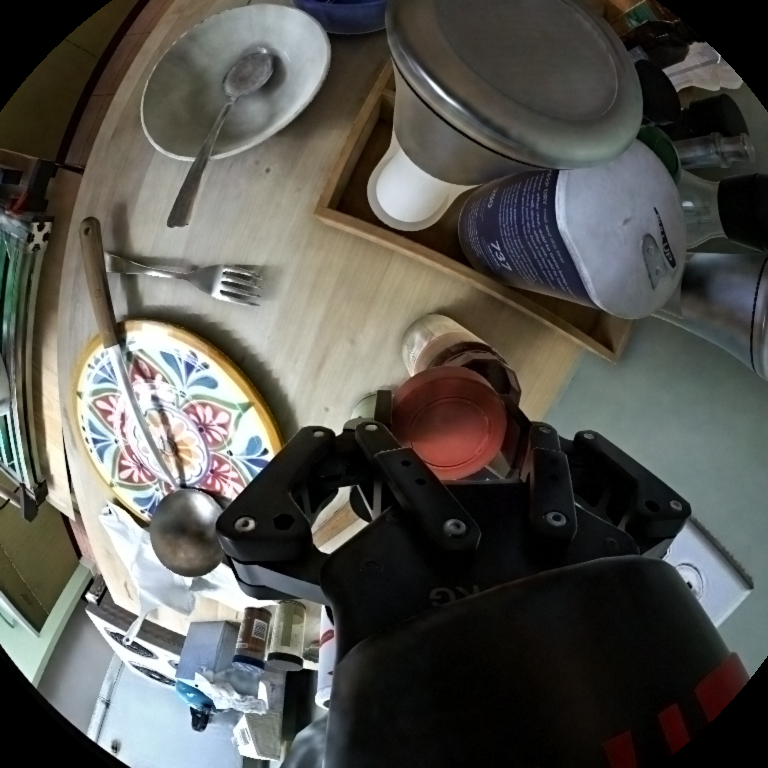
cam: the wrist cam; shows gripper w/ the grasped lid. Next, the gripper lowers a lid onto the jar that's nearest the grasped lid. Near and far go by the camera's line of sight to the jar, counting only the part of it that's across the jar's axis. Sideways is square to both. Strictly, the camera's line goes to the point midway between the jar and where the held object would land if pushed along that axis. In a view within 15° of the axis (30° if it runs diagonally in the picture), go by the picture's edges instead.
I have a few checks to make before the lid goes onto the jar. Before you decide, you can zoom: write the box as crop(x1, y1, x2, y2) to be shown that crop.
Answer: crop(300, 220, 580, 500)
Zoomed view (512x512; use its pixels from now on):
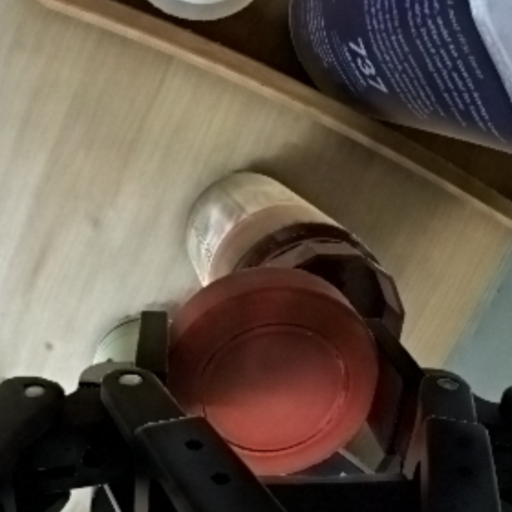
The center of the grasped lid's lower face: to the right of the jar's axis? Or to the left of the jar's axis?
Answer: Left
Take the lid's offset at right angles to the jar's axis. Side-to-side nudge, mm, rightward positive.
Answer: 19.1 mm
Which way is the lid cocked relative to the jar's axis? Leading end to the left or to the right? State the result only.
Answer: Right
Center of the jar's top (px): (328, 334)
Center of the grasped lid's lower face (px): (264, 363)
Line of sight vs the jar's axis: 33 deg
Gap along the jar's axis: 9.1 mm
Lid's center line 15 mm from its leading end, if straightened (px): (278, 392)
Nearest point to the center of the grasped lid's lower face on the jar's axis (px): (339, 349)
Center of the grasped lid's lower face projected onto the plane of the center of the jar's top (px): (256, 347)
